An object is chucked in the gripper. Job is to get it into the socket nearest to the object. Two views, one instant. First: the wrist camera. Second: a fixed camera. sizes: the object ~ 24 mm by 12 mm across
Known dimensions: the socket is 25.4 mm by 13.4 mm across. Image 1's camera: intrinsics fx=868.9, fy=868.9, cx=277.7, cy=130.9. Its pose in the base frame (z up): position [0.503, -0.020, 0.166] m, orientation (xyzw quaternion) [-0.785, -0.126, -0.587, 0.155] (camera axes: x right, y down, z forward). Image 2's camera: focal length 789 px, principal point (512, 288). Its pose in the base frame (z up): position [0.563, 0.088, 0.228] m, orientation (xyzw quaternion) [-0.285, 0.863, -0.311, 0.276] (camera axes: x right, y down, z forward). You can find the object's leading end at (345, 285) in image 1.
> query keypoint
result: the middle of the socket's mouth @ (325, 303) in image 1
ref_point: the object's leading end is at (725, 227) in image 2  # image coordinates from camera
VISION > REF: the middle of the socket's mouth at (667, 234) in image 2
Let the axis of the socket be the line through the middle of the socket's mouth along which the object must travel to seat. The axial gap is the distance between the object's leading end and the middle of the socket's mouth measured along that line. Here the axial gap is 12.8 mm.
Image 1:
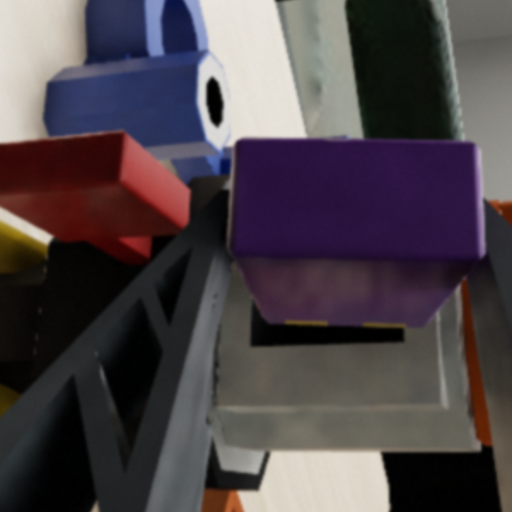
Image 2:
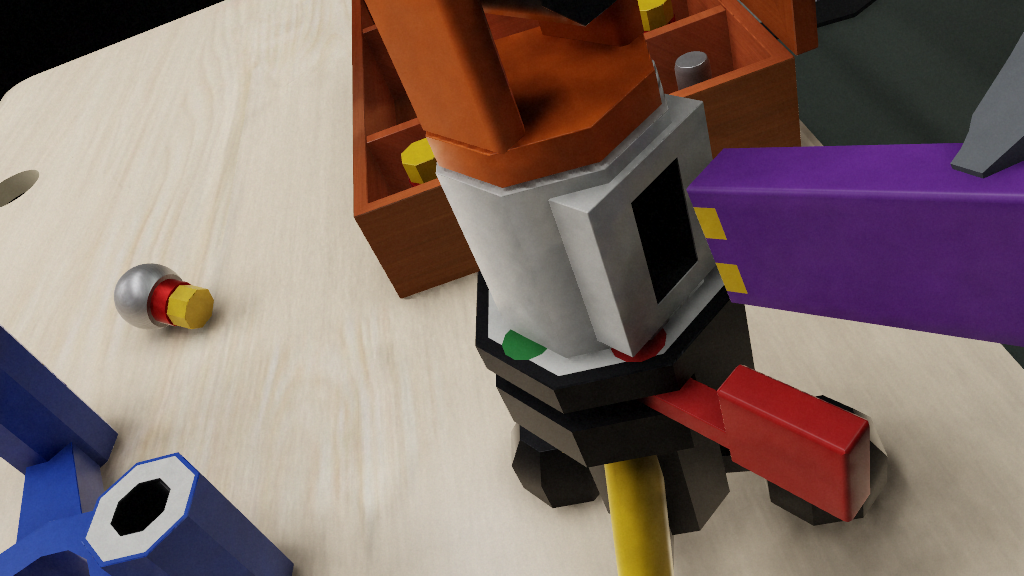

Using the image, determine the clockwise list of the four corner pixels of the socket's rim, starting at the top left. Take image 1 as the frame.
(251, 266), (401, 258), (405, 342), (249, 347)
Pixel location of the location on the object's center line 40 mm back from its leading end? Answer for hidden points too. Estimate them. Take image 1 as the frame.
(352, 218)
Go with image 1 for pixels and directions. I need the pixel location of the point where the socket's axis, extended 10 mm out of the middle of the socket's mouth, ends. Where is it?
(309, 289)
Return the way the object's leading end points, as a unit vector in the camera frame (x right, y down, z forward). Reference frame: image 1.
[0.05, 0.34, 0.94]
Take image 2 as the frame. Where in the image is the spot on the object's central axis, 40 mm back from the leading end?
(992, 245)
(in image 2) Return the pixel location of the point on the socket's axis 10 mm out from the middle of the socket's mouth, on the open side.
(714, 250)
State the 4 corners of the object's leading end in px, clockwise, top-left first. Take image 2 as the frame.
(721, 145), (763, 261), (728, 306), (680, 188)
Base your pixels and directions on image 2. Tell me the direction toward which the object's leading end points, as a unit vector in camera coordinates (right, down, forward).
[-0.63, -0.12, 0.76]
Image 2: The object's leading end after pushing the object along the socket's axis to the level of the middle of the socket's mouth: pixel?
(662, 207)
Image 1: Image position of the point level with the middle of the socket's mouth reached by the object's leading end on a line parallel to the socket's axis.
(362, 303)
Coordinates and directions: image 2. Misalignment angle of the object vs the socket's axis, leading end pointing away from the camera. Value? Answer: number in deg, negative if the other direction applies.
8
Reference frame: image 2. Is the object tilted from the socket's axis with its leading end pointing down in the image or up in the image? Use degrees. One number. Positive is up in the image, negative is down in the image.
-11
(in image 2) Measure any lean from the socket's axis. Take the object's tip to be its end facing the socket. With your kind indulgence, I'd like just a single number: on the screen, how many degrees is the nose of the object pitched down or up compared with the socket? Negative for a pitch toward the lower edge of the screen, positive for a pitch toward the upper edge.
-11°
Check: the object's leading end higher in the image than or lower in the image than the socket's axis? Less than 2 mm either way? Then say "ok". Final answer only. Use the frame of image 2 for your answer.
higher
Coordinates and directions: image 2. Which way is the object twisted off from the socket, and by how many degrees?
Clockwise, 2°
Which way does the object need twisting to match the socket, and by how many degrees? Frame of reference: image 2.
Counterclockwise, 2°
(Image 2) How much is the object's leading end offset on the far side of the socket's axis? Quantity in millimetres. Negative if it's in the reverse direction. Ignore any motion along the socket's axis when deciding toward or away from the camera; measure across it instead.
-4
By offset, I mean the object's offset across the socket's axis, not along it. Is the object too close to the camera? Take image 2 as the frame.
Yes.
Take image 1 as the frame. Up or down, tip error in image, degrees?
Up 3°
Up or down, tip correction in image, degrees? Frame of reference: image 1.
Down 3°
